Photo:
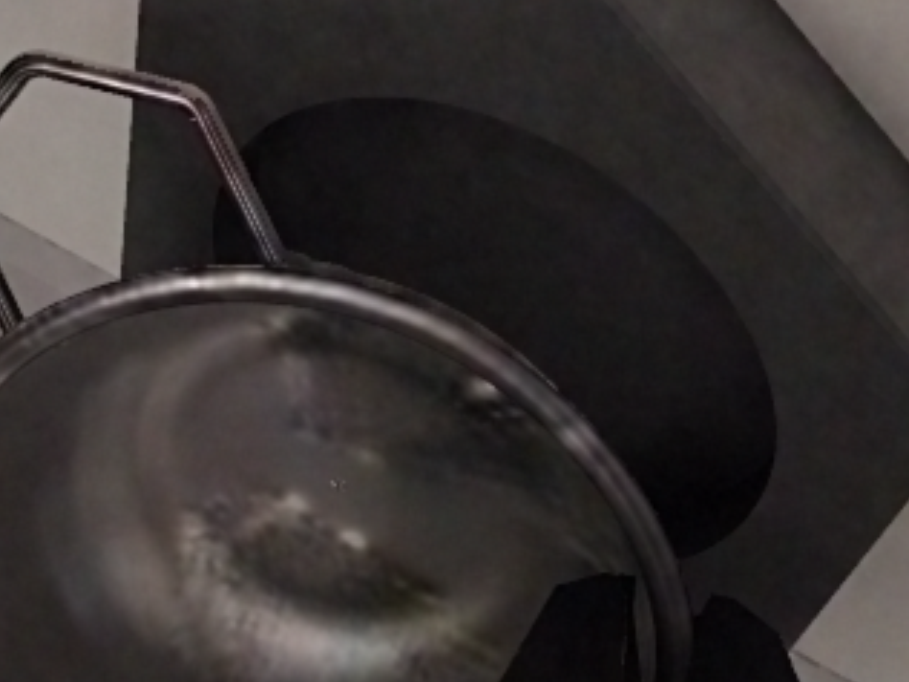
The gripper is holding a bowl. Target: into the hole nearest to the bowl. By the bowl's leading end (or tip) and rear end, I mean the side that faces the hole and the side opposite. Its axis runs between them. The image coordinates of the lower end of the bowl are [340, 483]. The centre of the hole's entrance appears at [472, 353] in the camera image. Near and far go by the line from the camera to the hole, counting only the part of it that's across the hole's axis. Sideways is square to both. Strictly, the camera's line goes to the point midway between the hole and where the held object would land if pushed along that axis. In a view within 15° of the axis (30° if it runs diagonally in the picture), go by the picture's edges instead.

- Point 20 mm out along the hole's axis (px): [407, 453]
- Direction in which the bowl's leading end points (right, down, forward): [0.20, -0.44, 0.88]
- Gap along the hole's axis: 21.7 mm
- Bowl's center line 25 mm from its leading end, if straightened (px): [245, 622]
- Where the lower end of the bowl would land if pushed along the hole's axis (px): [411, 378]
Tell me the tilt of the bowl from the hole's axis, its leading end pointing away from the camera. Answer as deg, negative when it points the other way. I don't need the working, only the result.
20
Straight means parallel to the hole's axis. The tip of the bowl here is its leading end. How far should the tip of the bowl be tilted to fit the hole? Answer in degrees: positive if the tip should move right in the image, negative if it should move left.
+8°
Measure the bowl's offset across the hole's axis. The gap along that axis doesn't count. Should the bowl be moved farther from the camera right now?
No
